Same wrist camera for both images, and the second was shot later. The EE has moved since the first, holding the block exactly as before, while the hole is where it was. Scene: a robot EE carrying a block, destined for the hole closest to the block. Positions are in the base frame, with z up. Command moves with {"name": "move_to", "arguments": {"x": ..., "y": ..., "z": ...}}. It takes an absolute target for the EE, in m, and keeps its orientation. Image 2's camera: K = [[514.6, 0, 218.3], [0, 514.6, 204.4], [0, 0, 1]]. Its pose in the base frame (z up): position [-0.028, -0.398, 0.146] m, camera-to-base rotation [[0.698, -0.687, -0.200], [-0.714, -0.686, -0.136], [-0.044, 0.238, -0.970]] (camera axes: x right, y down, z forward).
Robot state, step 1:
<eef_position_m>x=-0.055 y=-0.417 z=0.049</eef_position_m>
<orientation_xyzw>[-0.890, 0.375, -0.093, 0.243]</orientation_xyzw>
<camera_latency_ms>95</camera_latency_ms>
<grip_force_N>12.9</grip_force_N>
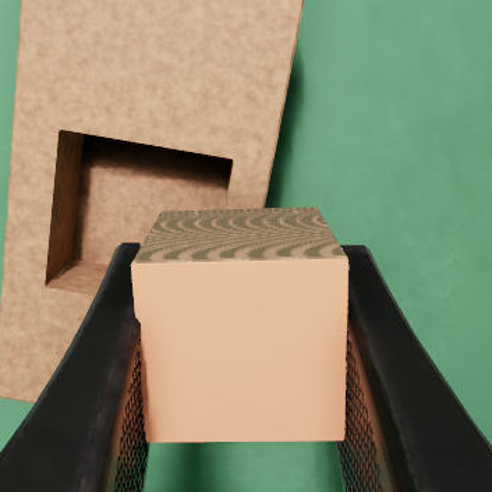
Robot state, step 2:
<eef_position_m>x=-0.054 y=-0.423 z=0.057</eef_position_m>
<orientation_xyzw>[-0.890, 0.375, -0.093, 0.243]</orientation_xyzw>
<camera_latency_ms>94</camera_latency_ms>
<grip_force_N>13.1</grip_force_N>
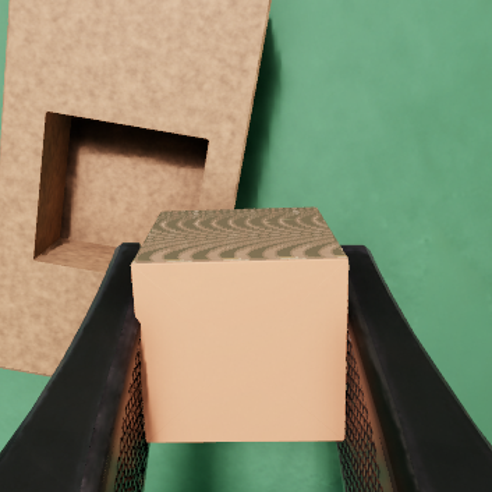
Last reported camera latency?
94 ms

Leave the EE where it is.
{"name": "move_to", "arguments": {"x": -0.054, "y": -0.423, "z": 0.057}}

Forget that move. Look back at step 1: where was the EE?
x=-0.055 y=-0.417 z=0.049
